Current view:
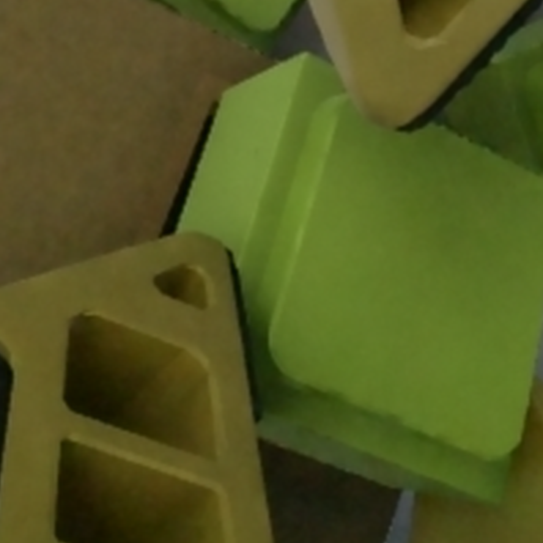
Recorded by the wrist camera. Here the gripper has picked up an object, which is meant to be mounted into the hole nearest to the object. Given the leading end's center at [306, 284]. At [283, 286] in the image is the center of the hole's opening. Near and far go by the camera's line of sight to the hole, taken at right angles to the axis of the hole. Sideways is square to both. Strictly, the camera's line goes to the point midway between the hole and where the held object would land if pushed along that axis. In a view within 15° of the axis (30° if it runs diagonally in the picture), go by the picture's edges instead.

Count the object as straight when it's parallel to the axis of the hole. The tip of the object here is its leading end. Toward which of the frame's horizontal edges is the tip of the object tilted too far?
Toward the bottom edge

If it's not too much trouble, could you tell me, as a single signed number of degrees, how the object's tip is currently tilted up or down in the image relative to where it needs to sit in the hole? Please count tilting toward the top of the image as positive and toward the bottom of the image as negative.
-11.1°

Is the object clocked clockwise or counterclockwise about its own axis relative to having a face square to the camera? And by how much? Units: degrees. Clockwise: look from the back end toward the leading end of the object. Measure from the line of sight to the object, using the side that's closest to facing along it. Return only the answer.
clockwise, 26.9°

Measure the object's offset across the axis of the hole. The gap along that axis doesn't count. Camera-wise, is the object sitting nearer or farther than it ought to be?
nearer

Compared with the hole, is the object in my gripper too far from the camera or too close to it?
It's too close to the camera.

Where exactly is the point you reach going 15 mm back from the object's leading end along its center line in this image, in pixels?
[379, 275]

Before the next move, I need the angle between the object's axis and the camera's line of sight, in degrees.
28.0°

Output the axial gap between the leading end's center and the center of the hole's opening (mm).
8.8 mm

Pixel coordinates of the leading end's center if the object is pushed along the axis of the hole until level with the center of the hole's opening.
[273, 273]

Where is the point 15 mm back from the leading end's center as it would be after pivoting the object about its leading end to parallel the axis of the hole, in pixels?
[372, 305]

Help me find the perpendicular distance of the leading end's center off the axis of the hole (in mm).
2.0 mm
